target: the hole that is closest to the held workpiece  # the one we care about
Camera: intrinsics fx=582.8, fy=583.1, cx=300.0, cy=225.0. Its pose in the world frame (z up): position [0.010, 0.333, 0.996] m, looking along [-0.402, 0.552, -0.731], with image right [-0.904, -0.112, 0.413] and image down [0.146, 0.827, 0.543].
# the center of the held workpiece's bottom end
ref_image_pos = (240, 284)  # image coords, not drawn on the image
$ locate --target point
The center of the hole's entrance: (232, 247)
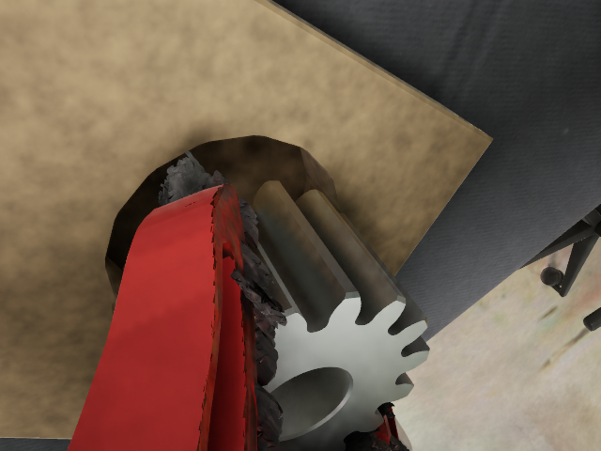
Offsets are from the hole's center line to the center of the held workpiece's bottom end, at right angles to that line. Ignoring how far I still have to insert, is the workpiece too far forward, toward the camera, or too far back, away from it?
It's too far back.
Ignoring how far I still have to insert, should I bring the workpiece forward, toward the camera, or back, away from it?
I should bring it forward.
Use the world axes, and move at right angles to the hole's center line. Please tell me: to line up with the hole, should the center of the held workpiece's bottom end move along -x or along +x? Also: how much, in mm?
-x, 1 mm
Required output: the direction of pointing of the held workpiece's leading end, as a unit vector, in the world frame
[0.02, -0.07, -1.00]
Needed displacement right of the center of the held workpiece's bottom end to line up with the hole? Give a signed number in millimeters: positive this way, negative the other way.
2
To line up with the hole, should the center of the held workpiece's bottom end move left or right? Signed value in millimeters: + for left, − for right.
-2
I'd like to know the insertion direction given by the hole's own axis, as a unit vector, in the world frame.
[0.00, 0.00, -1.00]
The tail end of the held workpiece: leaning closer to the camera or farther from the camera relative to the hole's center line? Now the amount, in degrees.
farther, 4°
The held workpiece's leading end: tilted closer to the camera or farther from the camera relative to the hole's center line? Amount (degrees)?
closer, 4°
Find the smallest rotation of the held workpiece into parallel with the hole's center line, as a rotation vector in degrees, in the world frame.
[4, 1, 0]
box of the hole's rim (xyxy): [105, 137, 339, 338]
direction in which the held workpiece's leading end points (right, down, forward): [-0.42, -0.60, 0.68]
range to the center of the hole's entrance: 10.3 cm
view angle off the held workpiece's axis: 49°
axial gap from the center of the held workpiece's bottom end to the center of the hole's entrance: 7 mm
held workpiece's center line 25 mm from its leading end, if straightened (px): (302, 396)
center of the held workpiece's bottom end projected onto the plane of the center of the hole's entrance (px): (227, 259)
